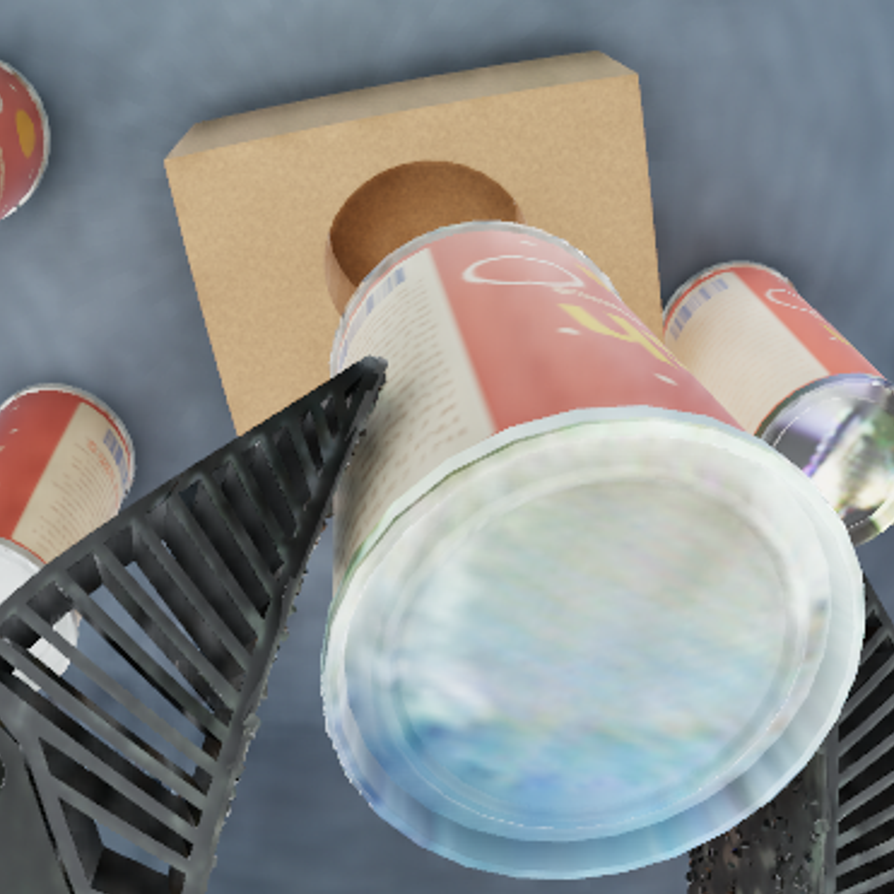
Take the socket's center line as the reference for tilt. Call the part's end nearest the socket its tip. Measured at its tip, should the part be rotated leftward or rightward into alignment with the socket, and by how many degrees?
Rightward, 2.3°
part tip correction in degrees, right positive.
2.3
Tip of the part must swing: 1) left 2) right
2
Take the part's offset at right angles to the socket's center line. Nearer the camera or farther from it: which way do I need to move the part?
Farther from it.
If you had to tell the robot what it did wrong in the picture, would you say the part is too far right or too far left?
I'd say it's too far right.
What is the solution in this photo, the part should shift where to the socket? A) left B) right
A
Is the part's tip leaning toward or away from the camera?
It's leaning away from the camera.
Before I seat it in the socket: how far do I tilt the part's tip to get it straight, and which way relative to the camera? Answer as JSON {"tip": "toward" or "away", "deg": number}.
{"tip": "toward", "deg": 5.3}
